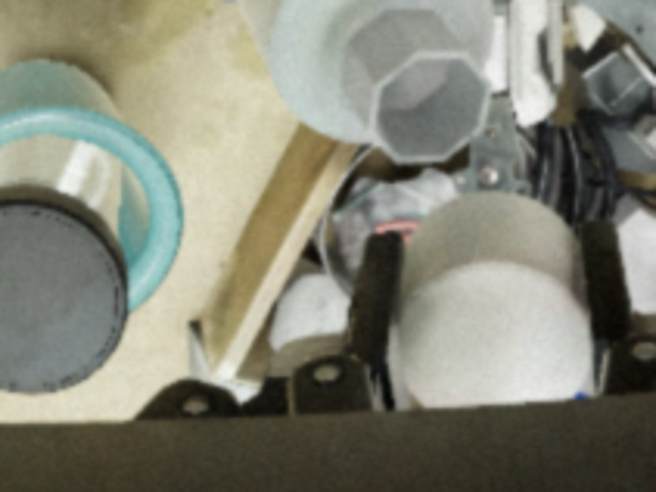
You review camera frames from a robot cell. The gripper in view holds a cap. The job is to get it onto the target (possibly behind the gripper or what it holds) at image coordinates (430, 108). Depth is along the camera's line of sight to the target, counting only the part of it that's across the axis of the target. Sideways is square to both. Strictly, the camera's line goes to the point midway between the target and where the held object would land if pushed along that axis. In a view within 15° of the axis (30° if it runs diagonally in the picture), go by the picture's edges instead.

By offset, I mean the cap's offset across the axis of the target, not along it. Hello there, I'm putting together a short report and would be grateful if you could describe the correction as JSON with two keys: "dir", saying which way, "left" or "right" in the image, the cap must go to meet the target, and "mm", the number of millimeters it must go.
{"dir": "right", "mm": 6.9}
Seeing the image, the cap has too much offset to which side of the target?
The left
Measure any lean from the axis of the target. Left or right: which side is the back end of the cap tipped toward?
Left
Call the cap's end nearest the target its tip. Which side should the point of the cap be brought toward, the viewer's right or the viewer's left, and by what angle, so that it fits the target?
The viewer's left, 15°
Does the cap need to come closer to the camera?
Yes.
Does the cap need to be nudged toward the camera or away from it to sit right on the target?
Toward it
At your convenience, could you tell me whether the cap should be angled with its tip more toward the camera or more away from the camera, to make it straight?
Toward
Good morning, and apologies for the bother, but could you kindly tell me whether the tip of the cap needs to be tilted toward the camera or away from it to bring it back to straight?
Toward
